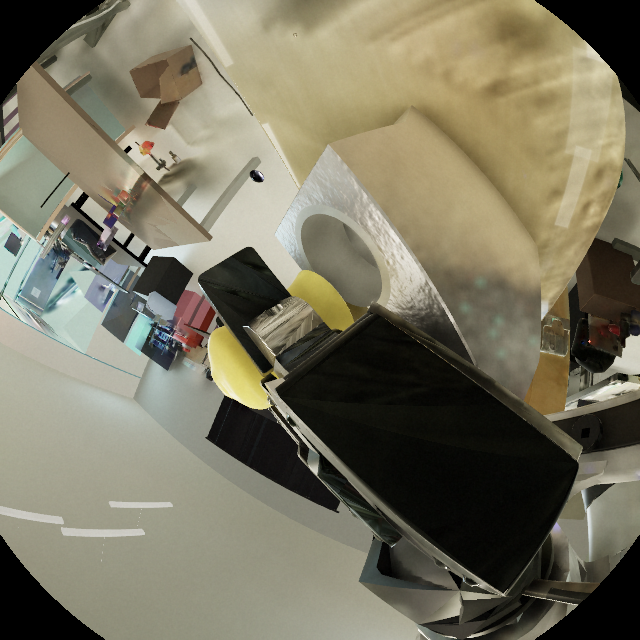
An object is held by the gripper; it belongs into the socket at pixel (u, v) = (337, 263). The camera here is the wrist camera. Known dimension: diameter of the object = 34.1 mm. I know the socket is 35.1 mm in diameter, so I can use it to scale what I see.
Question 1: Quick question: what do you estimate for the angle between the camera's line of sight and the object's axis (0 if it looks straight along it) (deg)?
66
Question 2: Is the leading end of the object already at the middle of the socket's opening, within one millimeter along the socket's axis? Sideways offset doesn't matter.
No
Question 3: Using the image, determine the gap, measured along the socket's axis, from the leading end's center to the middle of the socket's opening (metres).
0.0044
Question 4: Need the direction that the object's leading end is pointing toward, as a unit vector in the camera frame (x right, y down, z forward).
[0.75, -0.55, 0.37]
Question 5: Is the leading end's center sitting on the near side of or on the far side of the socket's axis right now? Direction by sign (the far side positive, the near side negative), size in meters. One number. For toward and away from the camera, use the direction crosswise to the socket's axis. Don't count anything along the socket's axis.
0.0213
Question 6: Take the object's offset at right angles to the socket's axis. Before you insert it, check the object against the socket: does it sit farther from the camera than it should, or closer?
Farther
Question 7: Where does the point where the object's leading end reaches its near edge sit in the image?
(342, 296)
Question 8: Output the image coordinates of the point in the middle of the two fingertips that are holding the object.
(230, 289)
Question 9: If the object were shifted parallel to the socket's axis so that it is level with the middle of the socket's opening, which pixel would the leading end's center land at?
(332, 301)
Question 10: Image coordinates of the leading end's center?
(325, 307)
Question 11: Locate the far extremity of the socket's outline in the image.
(320, 280)
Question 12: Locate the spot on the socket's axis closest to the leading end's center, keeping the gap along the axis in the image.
(328, 270)
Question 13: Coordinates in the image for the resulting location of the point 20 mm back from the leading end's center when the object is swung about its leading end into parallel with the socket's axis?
(286, 340)
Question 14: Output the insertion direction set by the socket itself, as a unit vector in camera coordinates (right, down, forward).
[0.71, -0.62, 0.35]
